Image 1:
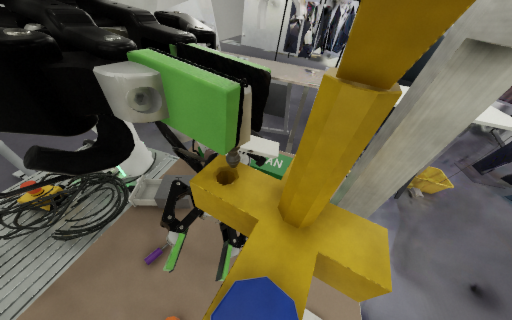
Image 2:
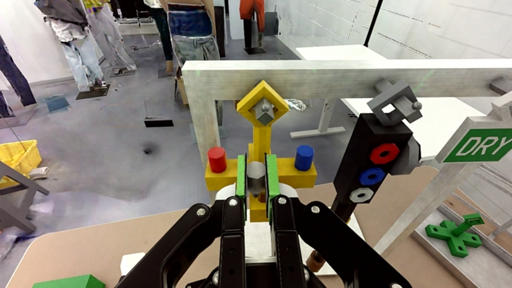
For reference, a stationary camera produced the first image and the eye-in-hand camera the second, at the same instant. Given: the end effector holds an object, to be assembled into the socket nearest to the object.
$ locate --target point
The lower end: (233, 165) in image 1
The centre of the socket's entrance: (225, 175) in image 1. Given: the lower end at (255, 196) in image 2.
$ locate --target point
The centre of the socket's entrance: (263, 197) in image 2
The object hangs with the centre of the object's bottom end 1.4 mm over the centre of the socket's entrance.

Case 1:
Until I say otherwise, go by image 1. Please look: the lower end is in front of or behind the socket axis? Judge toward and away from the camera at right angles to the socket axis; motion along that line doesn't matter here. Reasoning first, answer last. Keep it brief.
Image 1: lower end at (233, 165), socket at (225, 175)
Image 2: lower end at (255, 196), socket at (263, 197)
Let g be the gap along the axis, d the offset away from image 1's camera, and s the offset to the right in image 1
s ≈ 3.7 mm
In image 1 it looks 4.6 mm out along the axis: 0.67 g + 0.75 d - 0.02 s = 4.6
In image 2 it looks 0.4 mm out along the axis: 0.57 g - 0.53 d + 0.63 s = 0.4
Solving: g = 1.3 mm, d = 5.1 mm
So: behind

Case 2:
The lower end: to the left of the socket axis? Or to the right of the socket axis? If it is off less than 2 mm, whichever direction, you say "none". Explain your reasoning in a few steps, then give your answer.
Lower end at (233, 165), socket at (225, 175)
Gap along the axis ≈ 1.4 mm
Pushed straight in, it lands at (233, 167)
Its miss has a component of 7.6 px to the right
Scale that way ≈ 2.04 px/mm
Offset = 7.6 / 2.04 = 3.7 mm
So: right
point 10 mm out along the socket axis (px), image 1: (225, 160)
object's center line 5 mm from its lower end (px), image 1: (233, 158)
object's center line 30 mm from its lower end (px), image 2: (255, 175)
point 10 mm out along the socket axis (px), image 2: (263, 190)
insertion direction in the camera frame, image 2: [-0.01, 0.75, 0.66]
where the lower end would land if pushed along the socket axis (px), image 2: (255, 197)
